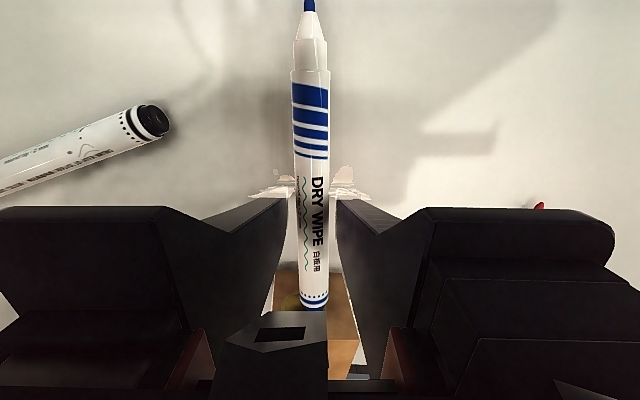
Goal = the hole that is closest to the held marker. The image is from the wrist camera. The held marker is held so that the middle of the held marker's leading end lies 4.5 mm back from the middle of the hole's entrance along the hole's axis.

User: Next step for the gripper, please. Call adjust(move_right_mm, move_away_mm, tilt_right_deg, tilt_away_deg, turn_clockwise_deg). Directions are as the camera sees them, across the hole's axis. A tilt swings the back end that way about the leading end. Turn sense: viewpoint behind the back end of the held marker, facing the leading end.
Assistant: adjust(-4.7, -1.0, 11, -3, 0)
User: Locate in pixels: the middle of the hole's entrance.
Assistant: (304, 308)
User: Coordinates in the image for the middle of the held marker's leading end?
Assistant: (314, 303)
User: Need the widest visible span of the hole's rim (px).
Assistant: 39
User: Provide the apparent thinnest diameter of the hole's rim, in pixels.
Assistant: 33
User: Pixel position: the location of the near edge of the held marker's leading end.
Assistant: (312, 312)
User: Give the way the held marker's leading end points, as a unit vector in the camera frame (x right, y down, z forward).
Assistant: [0.00, 0.93, 0.37]
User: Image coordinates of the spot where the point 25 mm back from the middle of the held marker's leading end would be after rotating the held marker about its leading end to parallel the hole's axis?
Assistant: (322, 268)
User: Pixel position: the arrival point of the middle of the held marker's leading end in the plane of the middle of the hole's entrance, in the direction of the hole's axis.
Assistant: (312, 309)
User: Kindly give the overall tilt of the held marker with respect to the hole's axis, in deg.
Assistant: 11
